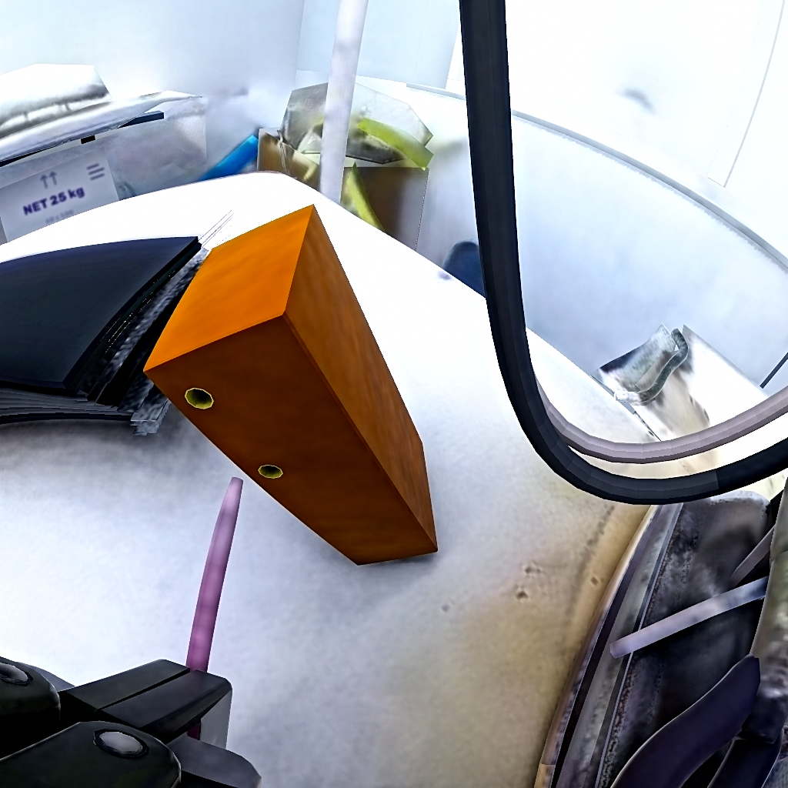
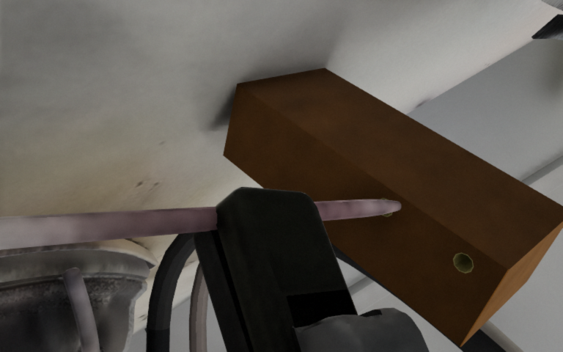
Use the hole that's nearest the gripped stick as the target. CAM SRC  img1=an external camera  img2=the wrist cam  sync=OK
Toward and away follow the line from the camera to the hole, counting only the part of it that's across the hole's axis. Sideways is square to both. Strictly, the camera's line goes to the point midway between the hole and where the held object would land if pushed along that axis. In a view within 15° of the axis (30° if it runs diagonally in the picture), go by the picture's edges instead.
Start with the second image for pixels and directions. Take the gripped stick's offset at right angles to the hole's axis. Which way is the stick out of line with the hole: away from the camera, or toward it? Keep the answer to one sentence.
It is out of line toward the camera.

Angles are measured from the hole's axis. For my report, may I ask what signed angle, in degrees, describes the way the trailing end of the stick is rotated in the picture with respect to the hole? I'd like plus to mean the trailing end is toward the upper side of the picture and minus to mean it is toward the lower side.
+13°

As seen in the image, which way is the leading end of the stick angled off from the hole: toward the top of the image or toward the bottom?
bottom

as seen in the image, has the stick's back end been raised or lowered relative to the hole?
it's been raised.

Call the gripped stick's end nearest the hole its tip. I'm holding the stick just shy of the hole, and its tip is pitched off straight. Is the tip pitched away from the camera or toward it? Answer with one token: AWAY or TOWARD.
AWAY
